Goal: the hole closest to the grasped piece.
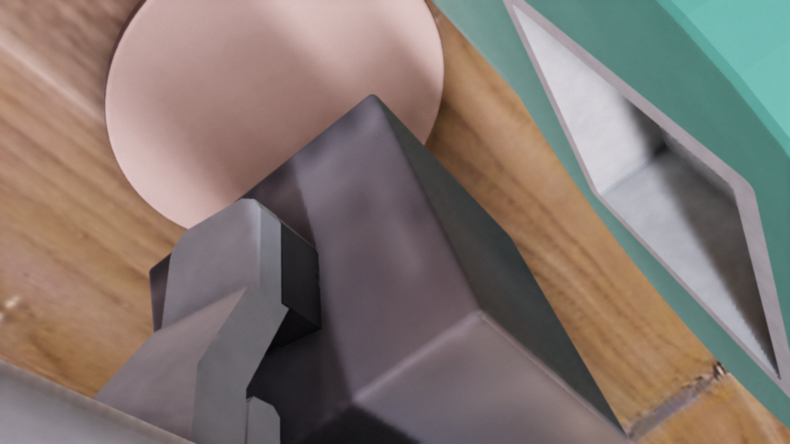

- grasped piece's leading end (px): x=501, y=264
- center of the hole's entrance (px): x=645, y=190
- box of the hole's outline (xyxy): [510, 1, 781, 382]
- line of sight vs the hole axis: 77.8 degrees
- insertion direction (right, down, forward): [0.82, -0.57, -0.06]
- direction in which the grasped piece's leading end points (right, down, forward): [0.78, -0.58, -0.22]
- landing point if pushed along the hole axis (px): x=635, y=171

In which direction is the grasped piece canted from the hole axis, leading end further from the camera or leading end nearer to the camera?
nearer

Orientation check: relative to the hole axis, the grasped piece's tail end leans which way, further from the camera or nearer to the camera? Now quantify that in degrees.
9.2 degrees further

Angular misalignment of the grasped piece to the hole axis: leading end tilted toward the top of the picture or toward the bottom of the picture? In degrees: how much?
0.2 degrees up

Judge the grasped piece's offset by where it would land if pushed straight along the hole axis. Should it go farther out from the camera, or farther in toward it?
Farther out from the camera, 3.1 mm.

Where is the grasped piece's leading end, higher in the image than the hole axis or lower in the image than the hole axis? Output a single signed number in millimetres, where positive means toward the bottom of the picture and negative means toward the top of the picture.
-3.6

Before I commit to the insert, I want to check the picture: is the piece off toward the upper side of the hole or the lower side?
It's off toward the upper side in the picture.
